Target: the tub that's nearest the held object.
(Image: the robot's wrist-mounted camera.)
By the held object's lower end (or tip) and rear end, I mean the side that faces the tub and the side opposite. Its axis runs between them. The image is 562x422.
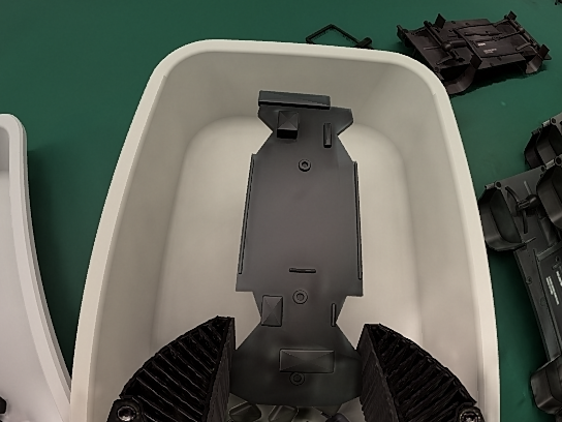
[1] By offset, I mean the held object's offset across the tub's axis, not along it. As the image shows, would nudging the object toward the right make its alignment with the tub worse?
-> Yes
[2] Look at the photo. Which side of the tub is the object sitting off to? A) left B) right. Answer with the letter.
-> B
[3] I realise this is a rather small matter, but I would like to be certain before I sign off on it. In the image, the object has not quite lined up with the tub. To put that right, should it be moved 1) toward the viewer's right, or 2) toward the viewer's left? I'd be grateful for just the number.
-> 2
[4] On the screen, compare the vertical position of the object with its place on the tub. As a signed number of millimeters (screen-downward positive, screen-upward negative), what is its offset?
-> -7.0 mm
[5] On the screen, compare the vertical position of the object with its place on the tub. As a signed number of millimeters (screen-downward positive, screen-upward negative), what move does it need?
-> +7.0 mm
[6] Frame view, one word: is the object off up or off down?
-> up
